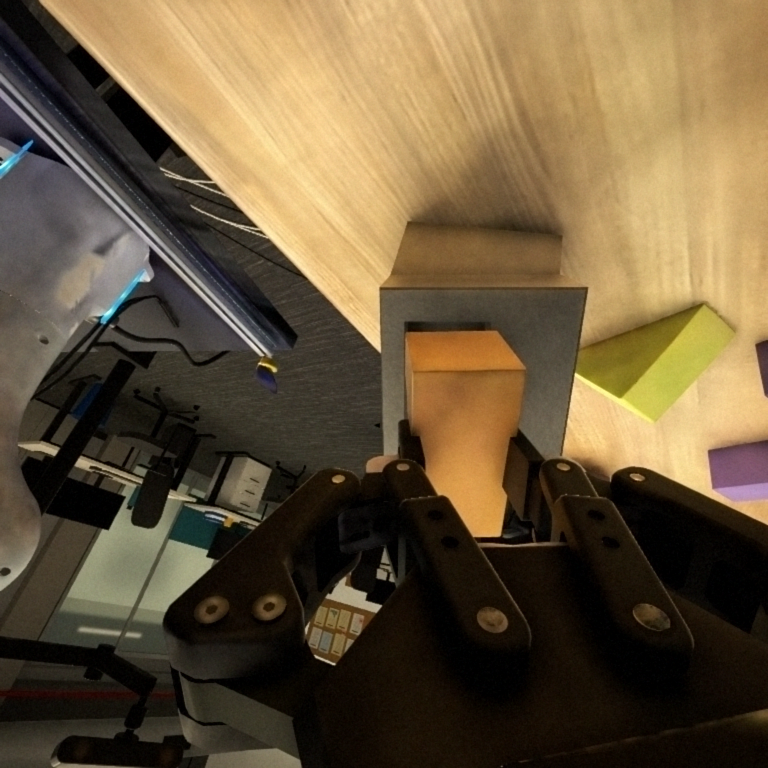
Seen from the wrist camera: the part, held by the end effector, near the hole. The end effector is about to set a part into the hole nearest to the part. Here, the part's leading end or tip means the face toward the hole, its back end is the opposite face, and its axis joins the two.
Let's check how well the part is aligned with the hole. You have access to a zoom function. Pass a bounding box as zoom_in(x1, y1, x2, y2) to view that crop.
zoom_in(300, 300, 570, 570)
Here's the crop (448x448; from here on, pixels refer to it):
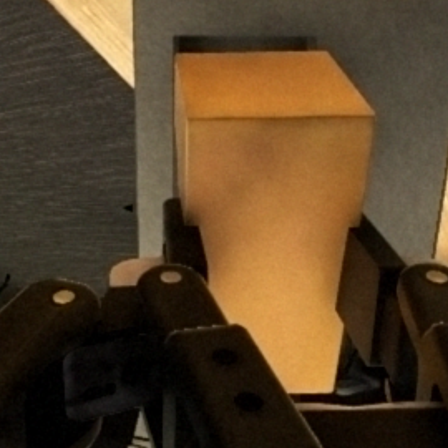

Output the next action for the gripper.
Tilt the part's back end 7° left and 6° toward the camera, pivoting on its leading end. Move the part 0.0024 m away from the camera. Then push it straight in.
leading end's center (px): (241,182)
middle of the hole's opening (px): (239,165)
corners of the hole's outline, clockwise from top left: (172,34), (317,36), (299,281), (172,275)
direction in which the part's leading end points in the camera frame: [-0.02, -0.45, 0.89]
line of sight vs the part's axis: 32°
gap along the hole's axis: 0.0176 m
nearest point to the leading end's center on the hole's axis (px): (239,191)
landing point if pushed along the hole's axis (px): (240,157)
